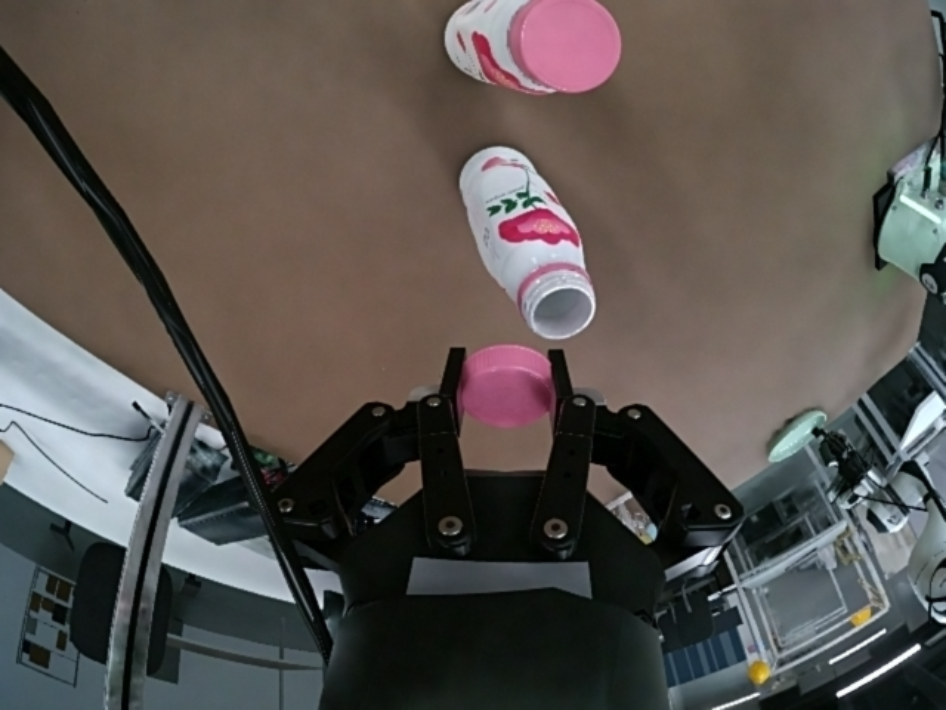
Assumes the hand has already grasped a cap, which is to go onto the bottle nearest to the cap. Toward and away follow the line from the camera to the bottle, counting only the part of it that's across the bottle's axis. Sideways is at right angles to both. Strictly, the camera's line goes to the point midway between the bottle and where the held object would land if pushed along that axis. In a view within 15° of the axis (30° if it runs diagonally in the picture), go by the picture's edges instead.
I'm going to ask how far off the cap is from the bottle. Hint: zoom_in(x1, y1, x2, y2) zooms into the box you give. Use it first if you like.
zoom_in(310, 170, 610, 470)
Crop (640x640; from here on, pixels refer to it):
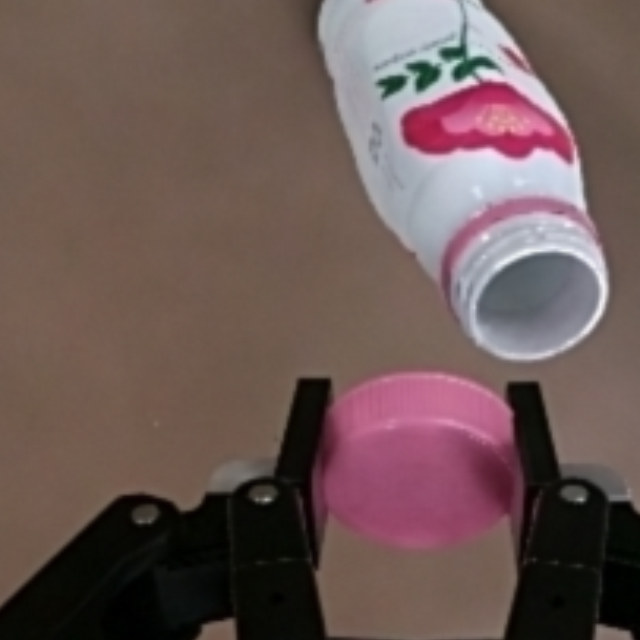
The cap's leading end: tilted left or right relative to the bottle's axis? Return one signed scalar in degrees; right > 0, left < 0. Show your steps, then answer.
Leading end at [419, 446]
10 mm back along its center line: [419, 484]
If it were straight, that would be at [429, 483]
The difference has a component of 9.3 px left
At about 5.15 px/mm, that's 9.3 / 5.15 = 1.8 mm
Its rear end leans asin(1.8 / 10) = 10° that way, so its leading end points right
Answer: 10
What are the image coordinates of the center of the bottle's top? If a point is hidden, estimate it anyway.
[538, 305]
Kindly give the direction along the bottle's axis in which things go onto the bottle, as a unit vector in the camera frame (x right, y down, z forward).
[-0.12, -0.68, 0.72]
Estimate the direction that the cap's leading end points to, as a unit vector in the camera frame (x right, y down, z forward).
[0.06, -0.70, 0.71]
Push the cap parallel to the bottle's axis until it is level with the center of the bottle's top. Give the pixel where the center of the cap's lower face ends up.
[391, 333]
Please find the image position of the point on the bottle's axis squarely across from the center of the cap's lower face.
[587, 412]
